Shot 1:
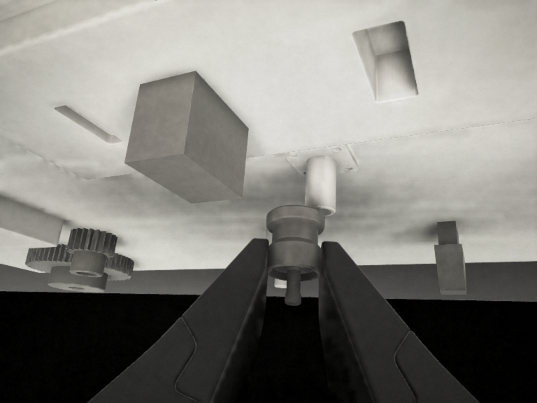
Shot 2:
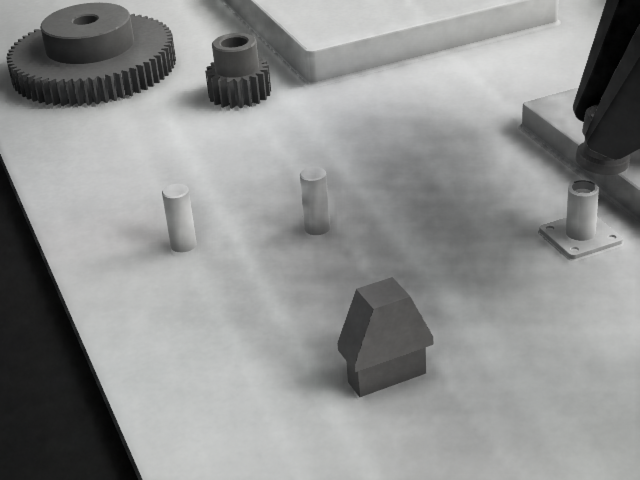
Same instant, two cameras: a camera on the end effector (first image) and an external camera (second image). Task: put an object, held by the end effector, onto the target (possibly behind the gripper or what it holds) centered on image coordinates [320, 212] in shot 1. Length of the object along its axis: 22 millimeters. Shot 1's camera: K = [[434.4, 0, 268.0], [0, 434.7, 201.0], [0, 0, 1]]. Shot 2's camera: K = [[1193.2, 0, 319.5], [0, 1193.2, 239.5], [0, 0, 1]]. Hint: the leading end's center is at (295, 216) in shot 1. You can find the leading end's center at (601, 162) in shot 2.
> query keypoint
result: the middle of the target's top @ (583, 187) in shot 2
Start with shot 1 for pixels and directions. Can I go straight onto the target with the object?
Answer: No. Tilt the object's tail end 6° away from the camera, pivoting on its leading end. Move the object 6.3 mm right and 6.5 mm away from the camera. Then guide it straight on.
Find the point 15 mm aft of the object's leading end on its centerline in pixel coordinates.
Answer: (293, 273)
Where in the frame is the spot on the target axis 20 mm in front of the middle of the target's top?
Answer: (318, 286)
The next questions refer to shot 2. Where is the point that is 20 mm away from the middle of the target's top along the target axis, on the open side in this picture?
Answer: (587, 123)
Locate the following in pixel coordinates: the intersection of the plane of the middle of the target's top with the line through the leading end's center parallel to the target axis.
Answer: (600, 173)
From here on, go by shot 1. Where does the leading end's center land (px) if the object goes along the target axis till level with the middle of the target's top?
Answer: (296, 203)
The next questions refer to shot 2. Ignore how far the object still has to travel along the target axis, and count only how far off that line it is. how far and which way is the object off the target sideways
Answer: 4.5 mm right
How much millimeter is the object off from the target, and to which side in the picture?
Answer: 4.5 mm to the right
